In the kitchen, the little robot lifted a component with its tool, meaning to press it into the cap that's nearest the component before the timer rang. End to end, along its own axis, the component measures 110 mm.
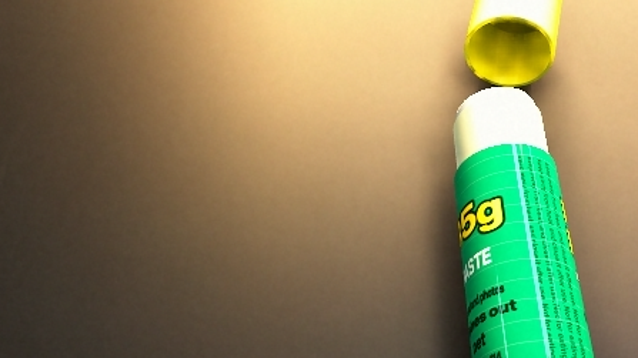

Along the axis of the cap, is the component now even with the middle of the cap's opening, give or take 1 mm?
no

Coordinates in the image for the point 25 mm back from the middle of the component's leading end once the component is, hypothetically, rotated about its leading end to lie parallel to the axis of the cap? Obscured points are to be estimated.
(483, 175)

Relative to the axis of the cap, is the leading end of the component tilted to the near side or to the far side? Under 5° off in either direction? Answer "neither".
neither

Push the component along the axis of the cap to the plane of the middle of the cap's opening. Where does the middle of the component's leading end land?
(507, 51)

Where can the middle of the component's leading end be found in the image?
(495, 114)

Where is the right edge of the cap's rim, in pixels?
(550, 59)

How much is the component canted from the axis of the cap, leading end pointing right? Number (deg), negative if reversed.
-15

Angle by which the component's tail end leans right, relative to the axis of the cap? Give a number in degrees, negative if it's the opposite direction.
+15

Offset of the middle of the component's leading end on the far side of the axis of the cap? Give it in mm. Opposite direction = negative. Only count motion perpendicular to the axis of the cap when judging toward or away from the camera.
-1

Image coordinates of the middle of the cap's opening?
(508, 53)

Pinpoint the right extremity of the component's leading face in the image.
(534, 113)

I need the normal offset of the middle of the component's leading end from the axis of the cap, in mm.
1 mm
